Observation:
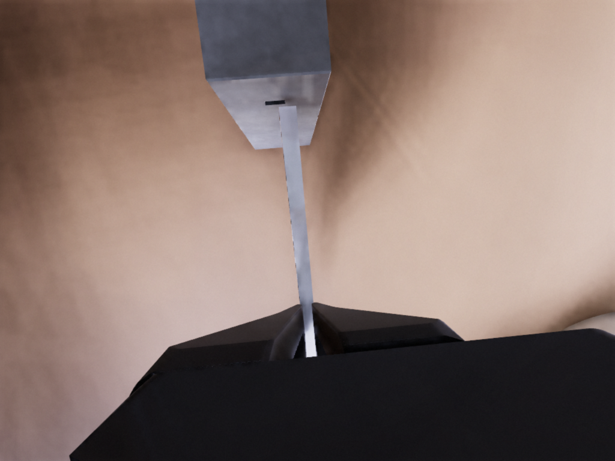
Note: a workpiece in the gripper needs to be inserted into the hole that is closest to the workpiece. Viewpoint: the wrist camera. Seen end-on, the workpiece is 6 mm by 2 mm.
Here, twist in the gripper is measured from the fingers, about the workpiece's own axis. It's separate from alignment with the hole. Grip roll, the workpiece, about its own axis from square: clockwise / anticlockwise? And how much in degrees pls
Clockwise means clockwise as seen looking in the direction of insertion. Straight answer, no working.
7.9° clockwise
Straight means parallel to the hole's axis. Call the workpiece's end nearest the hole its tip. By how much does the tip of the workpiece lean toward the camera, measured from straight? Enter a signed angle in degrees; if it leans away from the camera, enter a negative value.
11.9°
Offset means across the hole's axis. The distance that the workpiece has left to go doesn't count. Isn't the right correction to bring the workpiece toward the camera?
No
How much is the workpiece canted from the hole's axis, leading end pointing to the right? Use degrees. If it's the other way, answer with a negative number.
-0.2
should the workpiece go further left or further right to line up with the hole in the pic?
further left
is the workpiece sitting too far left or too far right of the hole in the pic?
too far right
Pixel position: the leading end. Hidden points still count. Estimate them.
(287, 106)
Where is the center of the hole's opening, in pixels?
(275, 102)
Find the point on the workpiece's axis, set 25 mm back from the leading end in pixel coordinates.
(294, 180)
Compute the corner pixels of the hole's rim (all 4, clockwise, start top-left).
(264, 101), (284, 100), (285, 103), (265, 105)
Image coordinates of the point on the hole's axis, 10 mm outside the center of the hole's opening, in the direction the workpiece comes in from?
(278, 131)
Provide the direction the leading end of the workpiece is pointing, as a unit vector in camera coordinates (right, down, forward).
[-0.08, -0.94, -0.32]
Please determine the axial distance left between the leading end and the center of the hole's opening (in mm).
3.4
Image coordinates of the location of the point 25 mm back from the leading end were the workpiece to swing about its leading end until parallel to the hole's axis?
(294, 180)
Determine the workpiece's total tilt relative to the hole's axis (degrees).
11.9
